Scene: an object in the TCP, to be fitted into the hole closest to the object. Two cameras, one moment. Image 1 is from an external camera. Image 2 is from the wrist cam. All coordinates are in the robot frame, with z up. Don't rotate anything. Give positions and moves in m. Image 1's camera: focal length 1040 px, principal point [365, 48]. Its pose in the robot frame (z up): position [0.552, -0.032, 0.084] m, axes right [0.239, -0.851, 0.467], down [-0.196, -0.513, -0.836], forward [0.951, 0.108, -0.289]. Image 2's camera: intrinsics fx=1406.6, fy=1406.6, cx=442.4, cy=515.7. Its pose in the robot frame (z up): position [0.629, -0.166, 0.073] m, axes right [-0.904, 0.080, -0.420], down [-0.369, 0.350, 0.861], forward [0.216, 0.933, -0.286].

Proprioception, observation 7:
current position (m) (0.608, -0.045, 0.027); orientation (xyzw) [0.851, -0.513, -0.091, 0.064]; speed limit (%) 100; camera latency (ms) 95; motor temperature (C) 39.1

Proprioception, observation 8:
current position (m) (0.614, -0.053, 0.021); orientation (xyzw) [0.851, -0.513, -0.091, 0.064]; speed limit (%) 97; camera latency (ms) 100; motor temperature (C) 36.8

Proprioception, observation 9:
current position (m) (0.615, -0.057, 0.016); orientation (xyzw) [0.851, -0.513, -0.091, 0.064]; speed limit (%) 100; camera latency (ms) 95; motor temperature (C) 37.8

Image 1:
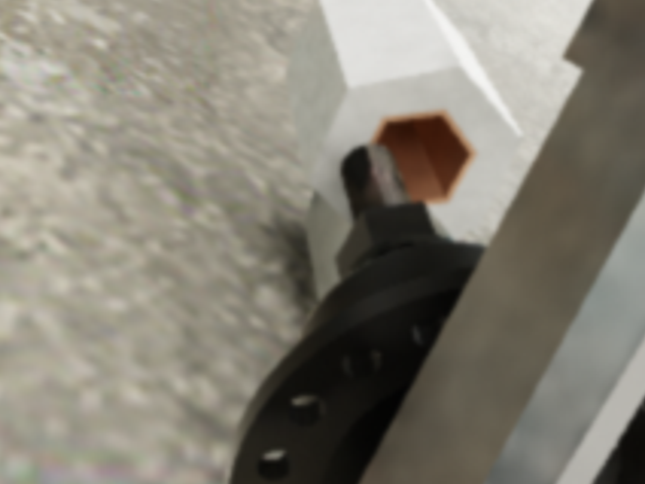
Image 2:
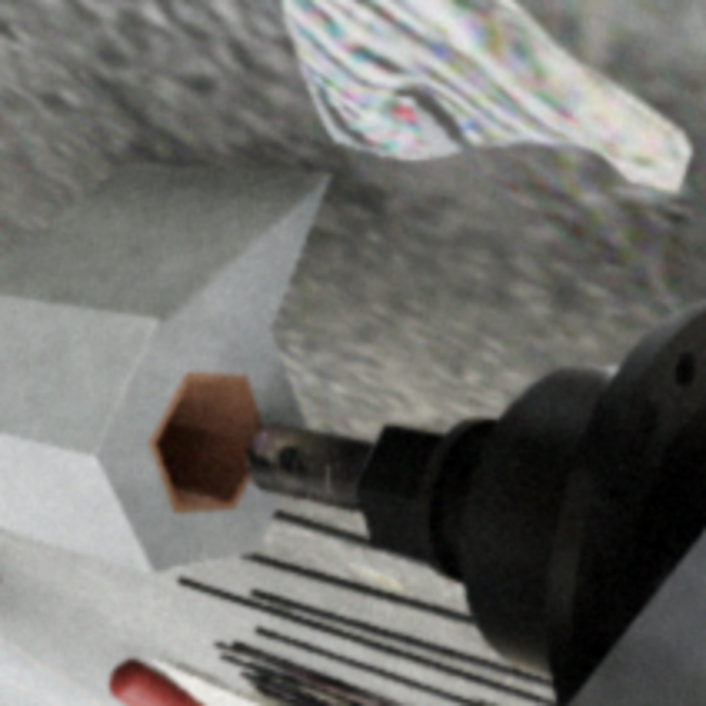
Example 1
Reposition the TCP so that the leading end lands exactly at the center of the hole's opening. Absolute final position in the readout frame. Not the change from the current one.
(0.619, -0.062, 0.019)
